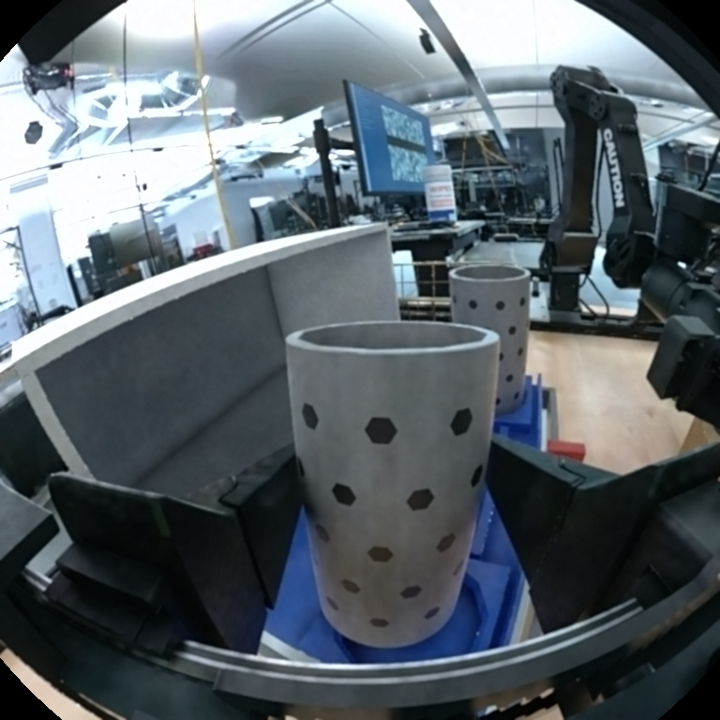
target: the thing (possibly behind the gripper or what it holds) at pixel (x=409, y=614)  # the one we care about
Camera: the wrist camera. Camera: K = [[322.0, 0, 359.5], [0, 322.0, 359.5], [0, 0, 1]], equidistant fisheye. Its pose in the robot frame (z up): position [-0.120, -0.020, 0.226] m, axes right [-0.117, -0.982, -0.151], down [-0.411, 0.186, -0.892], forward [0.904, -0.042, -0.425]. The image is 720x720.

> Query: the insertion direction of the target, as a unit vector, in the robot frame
[0.00, 0.00, -1.00]

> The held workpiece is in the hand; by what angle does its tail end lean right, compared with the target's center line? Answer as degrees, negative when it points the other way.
+8

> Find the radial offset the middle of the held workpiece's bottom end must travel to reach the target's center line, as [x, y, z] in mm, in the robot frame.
[-10.3, -6.8, 0.0]

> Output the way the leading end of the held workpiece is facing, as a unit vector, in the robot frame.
[-0.21, 0.15, -0.97]

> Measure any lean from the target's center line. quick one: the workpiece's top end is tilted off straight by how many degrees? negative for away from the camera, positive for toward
-12°

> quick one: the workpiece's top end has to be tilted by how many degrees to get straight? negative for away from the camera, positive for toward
+12°

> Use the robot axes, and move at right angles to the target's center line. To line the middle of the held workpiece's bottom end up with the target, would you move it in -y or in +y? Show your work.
Move right ≈ 7.1 mm, along [-0.03, -1.00, 0.00]
Move away from the camera ≈ -10.1 mm, along [1.00, -0.03, 0.00]
y: 7.1 × -1.0 + -10.1 × -0.03 = -6.8 mm
So: -y

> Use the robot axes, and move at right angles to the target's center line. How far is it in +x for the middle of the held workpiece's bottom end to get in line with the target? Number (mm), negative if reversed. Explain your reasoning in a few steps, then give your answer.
Move right ≈ 7.1 mm, along [-0.03, -1.00, 0.00]
Move away from the camera ≈ -10.1 mm, along [1.00, -0.03, 0.00]
x: 7.1 × -0.03 + -10.1 × 1.0 = -10.3 mm
So: -10.3

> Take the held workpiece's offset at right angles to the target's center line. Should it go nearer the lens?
Yes

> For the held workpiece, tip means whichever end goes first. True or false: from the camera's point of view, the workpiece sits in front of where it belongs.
False

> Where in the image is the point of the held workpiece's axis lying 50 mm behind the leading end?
(391, 505)

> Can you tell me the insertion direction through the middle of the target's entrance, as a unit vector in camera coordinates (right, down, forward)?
[0.15, 0.89, 0.43]

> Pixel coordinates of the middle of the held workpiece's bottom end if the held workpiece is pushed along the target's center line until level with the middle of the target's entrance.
(390, 598)

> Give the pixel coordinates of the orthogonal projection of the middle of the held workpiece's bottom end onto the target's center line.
(408, 608)

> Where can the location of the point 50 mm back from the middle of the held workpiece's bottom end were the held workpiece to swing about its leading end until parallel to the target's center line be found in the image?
(374, 531)
